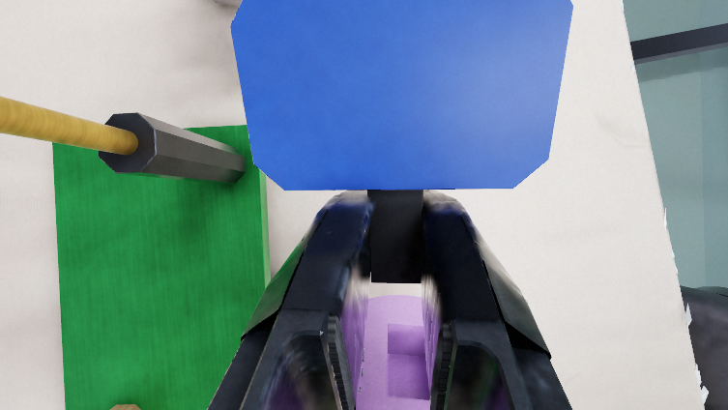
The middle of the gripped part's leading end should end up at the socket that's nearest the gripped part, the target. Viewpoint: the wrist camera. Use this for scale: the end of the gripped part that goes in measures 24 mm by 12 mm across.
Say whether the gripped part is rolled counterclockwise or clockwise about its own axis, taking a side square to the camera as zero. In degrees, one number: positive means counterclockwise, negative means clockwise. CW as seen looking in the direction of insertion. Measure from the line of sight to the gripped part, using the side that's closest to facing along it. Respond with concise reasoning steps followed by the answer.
Across its leading end, its midline runs from [374, 257] to [418, 258]
Square to the camera, that would run from [374, 258] to [418, 258]
So it's rolled about 1° clockwise
Final answer: -1
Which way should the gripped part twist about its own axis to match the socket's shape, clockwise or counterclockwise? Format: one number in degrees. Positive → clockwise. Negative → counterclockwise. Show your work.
Across its leading end, its midline runs from [374, 257] to [418, 258]
Matched to the socket, that would run from [374, 258] to [418, 258]
So it's rolled about 1° clockwise
Final answer: -1
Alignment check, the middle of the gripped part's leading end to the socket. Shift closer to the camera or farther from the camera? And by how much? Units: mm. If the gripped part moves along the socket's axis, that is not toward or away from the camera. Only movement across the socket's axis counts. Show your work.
Leading end at [396, 258], socket at [412, 357]
Gap along the axis ≈ 33.8 mm
Pushed straight in, it lands at [387, 351]
Its miss has a component of 0.8 px farther from the camera
Scale that way ≈ 2.56 px/mm
Offset = 0.8 / 2.56 = 0.3 mm
Final answer: 0.3 mm closer
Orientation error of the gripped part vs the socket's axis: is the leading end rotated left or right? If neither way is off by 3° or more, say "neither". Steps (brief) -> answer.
Leading end at [396, 258]
50 mm back along its center line: [394, 59]
If it were straight, that would be at [414, 59]
The difference has a component of 20.1 px left
At about 4.55 px/mm, that's 20.1 / 4.55 = 4.4 mm
Its rear end leans asin(4.4 / 50) = 5° that way, so its leading end points right
Final answer: Right
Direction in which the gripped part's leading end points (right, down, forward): [0.04, 0.94, 0.35]
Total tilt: 5°
